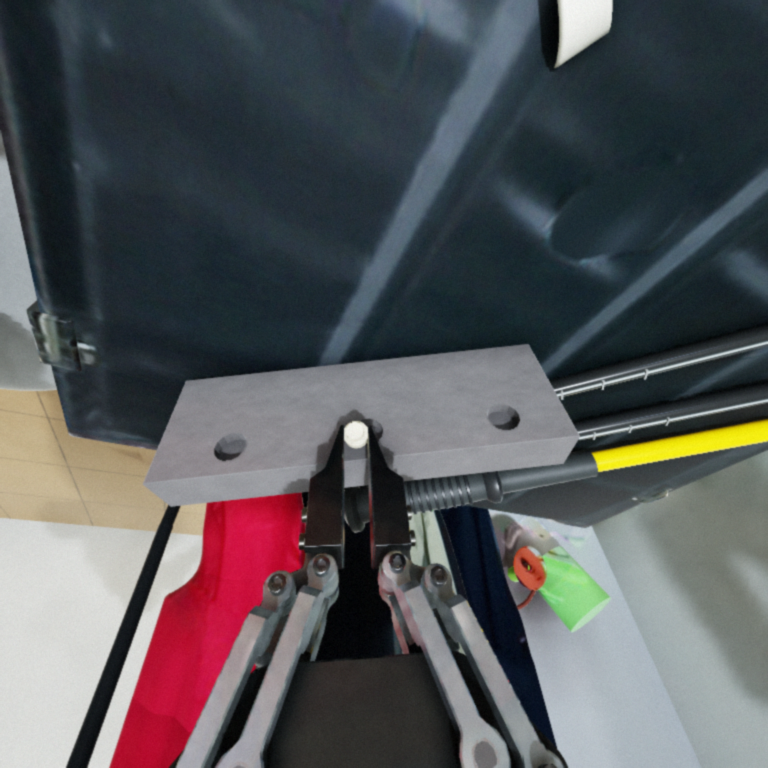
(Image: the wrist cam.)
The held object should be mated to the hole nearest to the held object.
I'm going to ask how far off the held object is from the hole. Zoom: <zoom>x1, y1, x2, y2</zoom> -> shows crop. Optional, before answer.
<zoom>300, 390, 400, 490</zoom>
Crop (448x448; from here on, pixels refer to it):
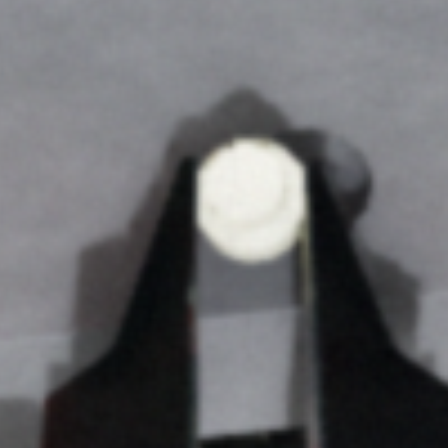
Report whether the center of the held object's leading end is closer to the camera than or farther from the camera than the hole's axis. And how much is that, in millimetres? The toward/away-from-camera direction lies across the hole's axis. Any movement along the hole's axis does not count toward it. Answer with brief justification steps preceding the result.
Leading end at x=255, y=208, hole at x=300, y=186
Gap along the axis ≈ 4.2 mm
Pushed straight in, it lands at x=260, y=229
Its miss has a component of 34.2 px closer to the camera
Scale that way ≈ 7.57 px/mm
Offset = 34.2 / 7.57 = 4.5 mm
So: Closer, 4.5 mm
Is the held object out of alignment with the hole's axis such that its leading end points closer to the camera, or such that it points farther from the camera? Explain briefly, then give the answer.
If it were straight, the held object would be seen about 35° from end-on
It's seen about 16° from end-on
Its rear end leans 35 - 16 = 19° closer to the camera, so its leading end points farther from the camera
So: Farther
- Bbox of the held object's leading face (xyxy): [200, 154, 311, 263]
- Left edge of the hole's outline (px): x=229, y=201
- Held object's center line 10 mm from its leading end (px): x=244, y=181
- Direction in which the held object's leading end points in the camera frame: [0.04, 0.40, 0.92]
